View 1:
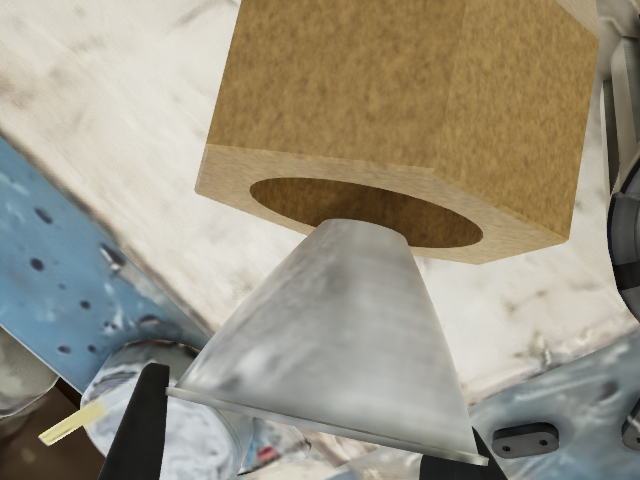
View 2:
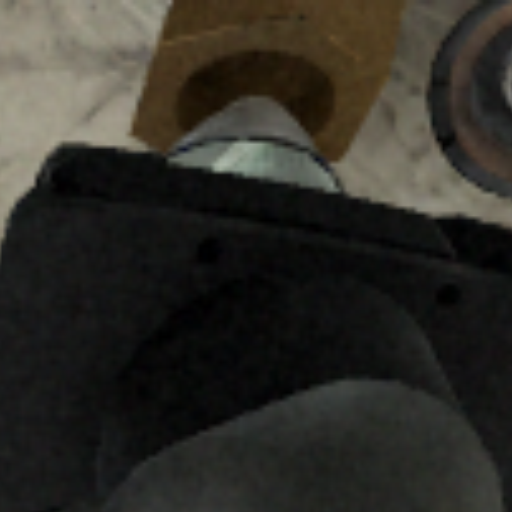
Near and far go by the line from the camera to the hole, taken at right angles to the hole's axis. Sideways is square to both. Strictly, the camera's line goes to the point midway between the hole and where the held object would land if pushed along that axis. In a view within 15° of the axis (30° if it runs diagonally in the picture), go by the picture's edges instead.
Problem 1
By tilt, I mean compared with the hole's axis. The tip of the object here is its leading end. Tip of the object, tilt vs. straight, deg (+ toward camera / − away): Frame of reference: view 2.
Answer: -2°

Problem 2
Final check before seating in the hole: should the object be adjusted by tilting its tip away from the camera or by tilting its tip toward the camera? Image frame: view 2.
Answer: It should be adjusted by tilting its tip 2° toward the camera.

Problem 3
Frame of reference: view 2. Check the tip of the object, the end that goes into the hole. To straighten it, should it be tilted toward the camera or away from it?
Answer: Toward the camera

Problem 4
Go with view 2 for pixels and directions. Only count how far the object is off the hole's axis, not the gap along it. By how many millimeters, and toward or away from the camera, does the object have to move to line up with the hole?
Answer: 2 mm toward the camera.

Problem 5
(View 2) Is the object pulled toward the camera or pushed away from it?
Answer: pushed
